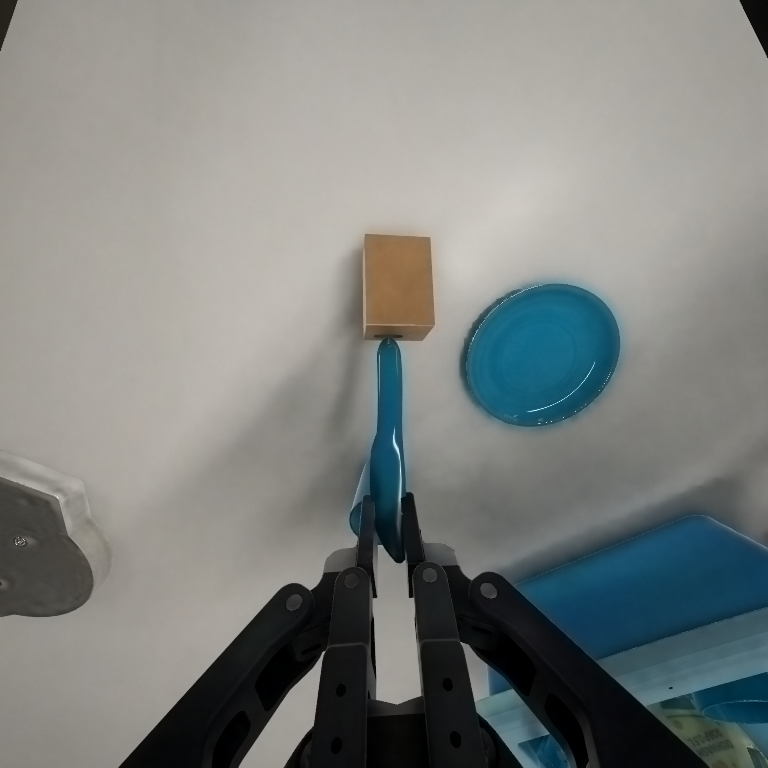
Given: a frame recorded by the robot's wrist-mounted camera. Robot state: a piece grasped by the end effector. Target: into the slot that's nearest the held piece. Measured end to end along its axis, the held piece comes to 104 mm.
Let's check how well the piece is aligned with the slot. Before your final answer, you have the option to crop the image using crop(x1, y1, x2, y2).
crop(310, 290, 440, 420)
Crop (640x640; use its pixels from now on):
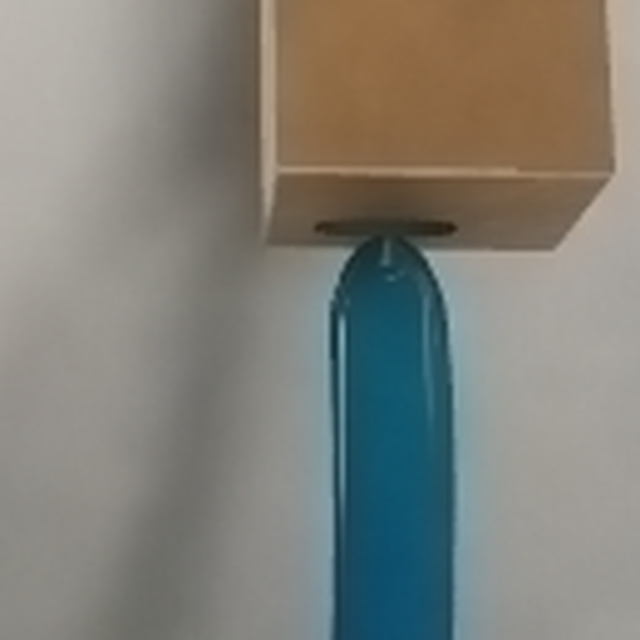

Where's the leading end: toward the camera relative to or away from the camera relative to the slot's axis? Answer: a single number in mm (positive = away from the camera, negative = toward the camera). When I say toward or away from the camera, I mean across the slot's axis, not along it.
0.7

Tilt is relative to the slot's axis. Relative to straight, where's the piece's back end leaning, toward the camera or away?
It's leaning away from the camera.
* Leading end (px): (387, 237)
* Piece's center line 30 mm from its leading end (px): (391, 540)
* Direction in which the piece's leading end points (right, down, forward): [-0.01, -1.00, 0.10]

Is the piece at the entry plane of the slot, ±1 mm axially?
Yes
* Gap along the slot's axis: 0.8 mm
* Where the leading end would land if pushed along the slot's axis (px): (387, 230)
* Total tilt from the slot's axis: 4°
